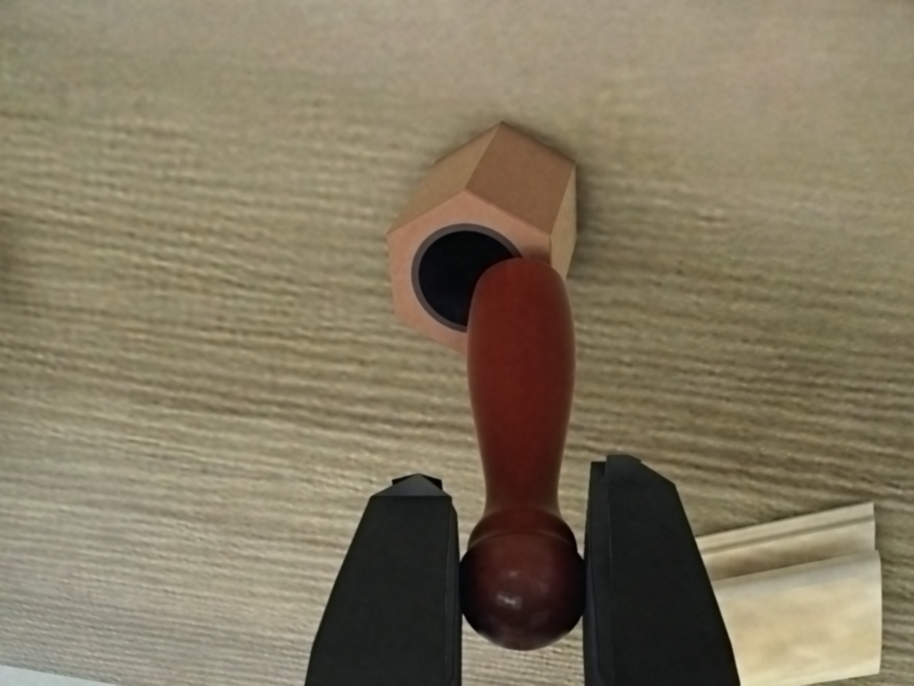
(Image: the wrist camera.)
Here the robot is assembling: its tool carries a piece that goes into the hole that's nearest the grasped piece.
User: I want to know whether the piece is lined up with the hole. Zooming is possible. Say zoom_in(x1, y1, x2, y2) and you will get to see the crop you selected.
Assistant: zoom_in(310, 130, 740, 560)
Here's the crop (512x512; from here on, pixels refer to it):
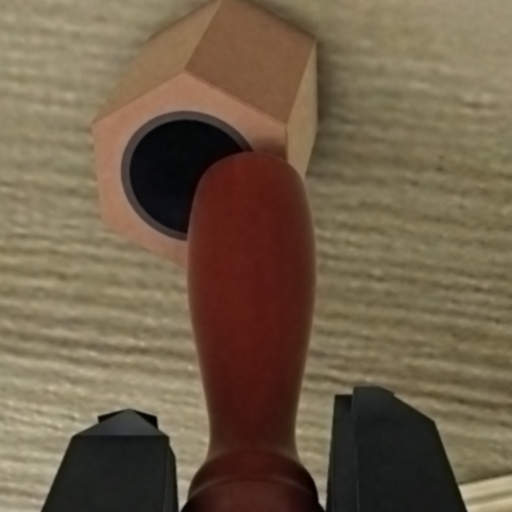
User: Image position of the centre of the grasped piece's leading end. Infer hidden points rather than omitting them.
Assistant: (251,193)
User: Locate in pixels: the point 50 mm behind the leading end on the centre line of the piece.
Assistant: (252,448)
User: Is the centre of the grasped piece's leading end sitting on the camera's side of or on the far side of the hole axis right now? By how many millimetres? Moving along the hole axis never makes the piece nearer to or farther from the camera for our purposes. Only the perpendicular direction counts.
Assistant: camera's side, 3.4 mm
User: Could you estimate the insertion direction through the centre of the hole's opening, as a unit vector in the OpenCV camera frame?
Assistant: [0.20, -0.46, 0.86]
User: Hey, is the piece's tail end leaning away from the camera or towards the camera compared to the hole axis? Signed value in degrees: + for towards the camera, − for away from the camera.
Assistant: -10
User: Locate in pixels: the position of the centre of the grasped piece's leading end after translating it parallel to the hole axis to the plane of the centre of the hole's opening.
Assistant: (254,183)
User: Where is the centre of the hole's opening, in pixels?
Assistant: (190,178)
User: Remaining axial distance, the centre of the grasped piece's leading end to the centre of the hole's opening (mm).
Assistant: 3.8 mm
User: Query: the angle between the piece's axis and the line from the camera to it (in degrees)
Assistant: 39°
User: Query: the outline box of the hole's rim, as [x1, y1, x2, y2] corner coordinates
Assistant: [129, 119, 252, 234]
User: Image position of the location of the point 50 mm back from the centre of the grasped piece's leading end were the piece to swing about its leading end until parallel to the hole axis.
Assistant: (188,372)
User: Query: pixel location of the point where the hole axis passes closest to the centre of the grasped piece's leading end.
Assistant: (185,188)
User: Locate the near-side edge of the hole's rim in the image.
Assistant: (211,124)
